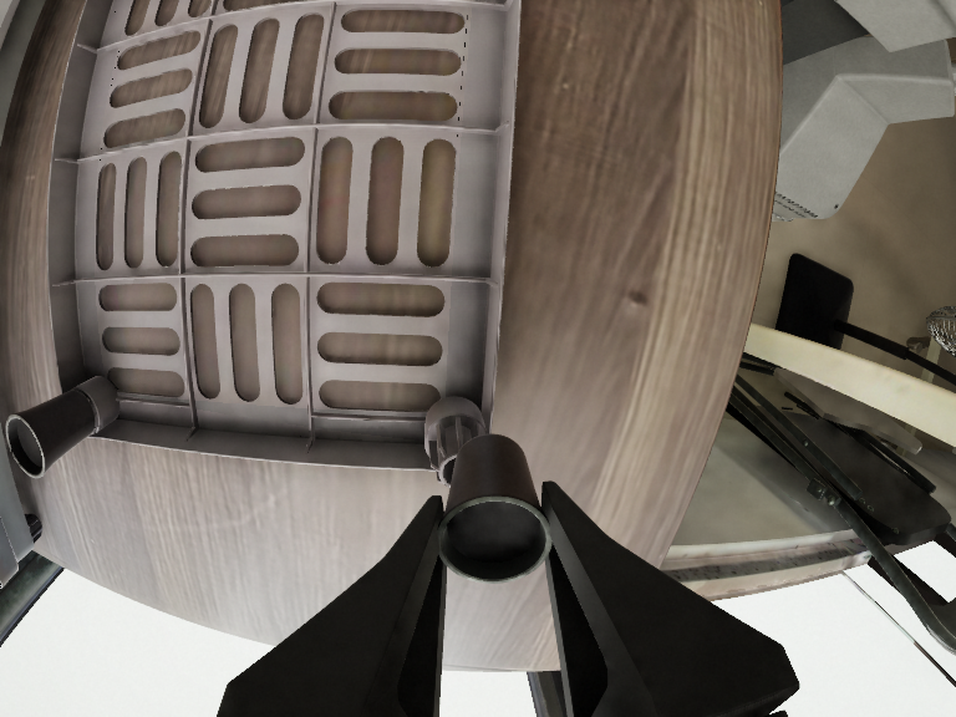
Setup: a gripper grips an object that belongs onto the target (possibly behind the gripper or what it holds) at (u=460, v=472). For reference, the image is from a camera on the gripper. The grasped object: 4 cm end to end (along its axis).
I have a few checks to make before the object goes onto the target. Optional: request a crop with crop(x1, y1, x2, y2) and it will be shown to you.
crop(370, 390, 560, 580)
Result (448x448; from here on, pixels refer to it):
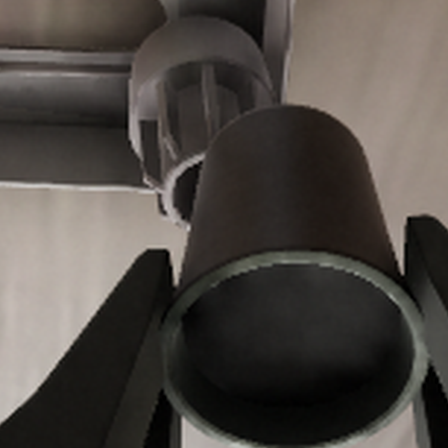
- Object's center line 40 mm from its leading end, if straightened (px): (337, 361)
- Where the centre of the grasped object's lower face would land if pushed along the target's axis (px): (281, 161)
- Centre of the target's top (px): (212, 194)
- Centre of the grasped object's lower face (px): (284, 174)
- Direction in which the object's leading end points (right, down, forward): [0.00, -0.26, 0.97]
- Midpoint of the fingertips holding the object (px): (288, 273)
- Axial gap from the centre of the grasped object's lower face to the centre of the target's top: 4 mm
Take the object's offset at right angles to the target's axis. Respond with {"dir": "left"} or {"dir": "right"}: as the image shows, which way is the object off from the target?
{"dir": "right"}
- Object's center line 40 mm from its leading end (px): (293, 363)
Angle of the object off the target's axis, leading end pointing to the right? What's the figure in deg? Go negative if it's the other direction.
6
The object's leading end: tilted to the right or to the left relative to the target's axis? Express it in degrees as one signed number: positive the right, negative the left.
6
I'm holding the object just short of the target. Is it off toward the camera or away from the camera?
It's off toward the camera.
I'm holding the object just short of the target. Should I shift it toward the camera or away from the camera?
I should shift it away from the camera.
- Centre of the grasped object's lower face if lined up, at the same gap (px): (214, 208)
